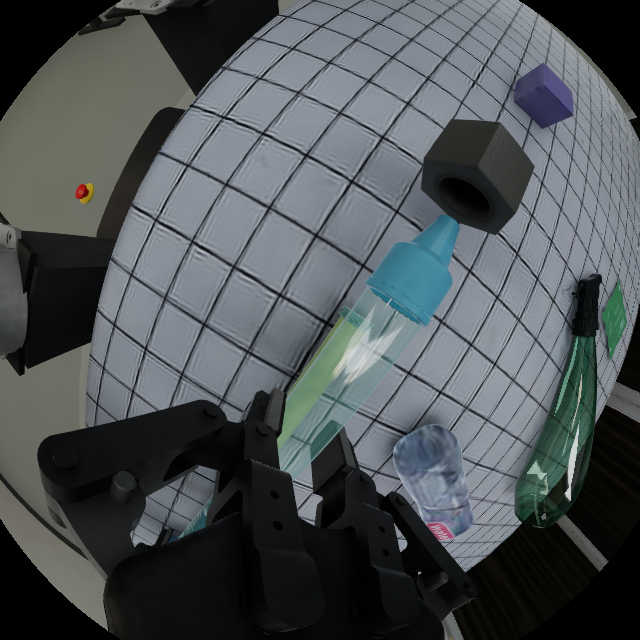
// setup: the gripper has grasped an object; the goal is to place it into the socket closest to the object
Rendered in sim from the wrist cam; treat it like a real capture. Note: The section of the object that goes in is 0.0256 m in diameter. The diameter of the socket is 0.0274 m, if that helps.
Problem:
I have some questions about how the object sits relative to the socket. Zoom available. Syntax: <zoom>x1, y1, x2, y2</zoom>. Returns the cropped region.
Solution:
<zoom>280, 90, 560, 370</zoom>
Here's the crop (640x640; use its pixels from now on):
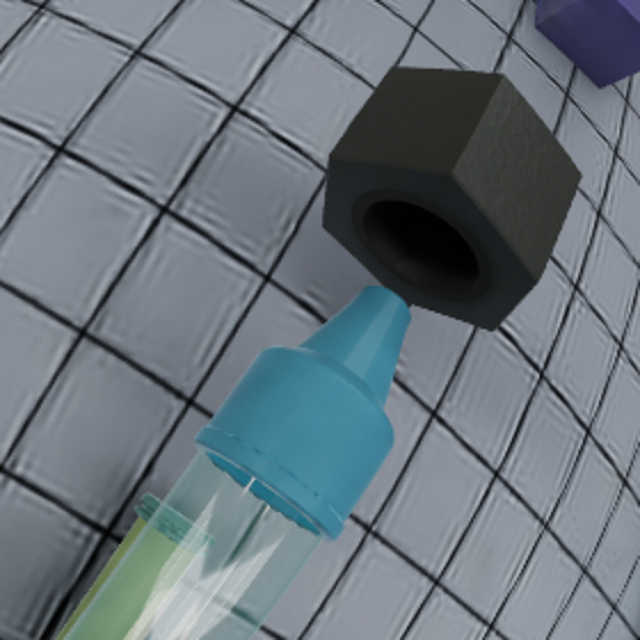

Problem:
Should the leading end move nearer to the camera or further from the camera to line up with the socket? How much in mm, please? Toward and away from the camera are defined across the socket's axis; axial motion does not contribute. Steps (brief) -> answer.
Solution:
Leading end at [388, 301], socket at [420, 248]
Gap along the axis ≈ 14.4 mm
Pushed straight in, it lands at [417, 252]
Its miss has a component of 4.7 px further from the camera
Scale that way ≈ 2.44 px/mm
Offset = 4.7 / 2.44 = 1.9 mm
Final answer: Nearer, 1.9 mm

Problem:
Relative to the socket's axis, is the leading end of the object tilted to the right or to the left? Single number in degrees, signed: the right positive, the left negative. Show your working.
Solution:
Leading end at [388, 301]
50 mm back along its center line: [256, 502]
If it were straight, that would be at [258, 504]
The difference has a component of 3.4 px to the left
At about 5.26 px/mm, that's 3.4 / 5.26 = 0.6 mm
Its rear end leans asin(0.6 / 50) = 1° that way, so its leading end points to the right
Final answer: 1

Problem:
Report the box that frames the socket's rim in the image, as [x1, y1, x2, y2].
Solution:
[363, 200, 479, 292]

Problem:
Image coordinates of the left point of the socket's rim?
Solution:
[364, 213]

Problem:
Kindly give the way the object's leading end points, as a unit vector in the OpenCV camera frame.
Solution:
[0.57, -0.81, -0.12]
